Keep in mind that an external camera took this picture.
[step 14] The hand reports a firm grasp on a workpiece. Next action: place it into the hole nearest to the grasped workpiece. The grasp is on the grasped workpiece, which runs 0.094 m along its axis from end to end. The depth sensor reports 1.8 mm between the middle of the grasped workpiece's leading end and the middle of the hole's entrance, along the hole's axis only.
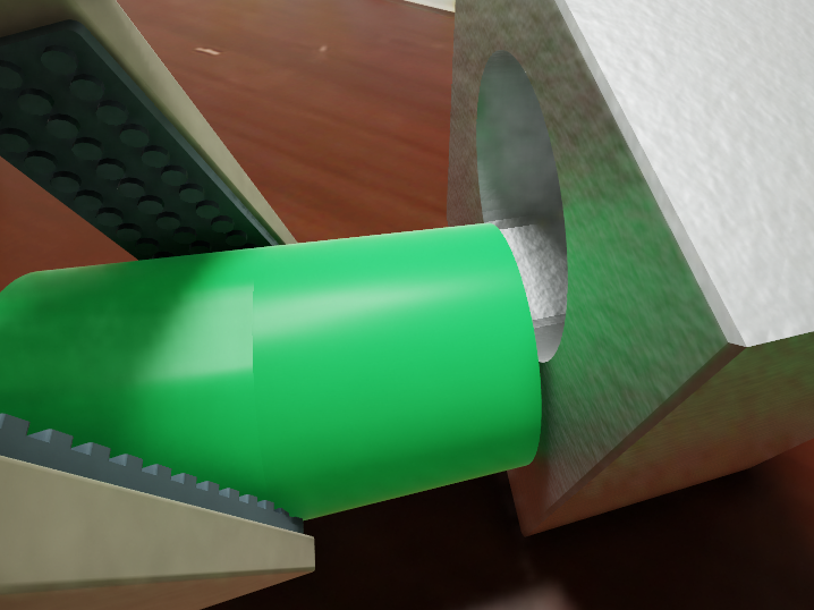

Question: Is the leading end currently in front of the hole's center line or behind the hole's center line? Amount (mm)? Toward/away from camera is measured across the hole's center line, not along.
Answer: behind, 17 mm
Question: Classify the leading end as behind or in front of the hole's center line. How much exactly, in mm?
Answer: behind, 17 mm
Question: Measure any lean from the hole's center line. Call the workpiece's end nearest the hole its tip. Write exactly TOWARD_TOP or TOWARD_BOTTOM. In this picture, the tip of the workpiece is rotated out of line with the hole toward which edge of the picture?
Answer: TOWARD_BOTTOM
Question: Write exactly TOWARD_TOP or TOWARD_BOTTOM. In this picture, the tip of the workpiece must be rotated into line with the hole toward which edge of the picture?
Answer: TOWARD_TOP
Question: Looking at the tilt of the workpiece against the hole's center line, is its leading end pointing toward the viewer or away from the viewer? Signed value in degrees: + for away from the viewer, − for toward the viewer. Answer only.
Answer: 3
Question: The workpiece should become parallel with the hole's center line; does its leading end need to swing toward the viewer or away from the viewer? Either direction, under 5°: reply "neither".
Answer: neither
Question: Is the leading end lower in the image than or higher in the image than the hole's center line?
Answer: lower
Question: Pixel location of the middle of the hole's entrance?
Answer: [511, 208]
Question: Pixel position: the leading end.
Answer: [500, 339]
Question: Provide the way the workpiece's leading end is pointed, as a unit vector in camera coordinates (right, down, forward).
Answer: [0.95, -0.10, 0.30]
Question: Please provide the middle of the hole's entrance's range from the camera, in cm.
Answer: 8.5 cm
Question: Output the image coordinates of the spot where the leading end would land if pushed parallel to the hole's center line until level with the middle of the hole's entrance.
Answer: [510, 337]
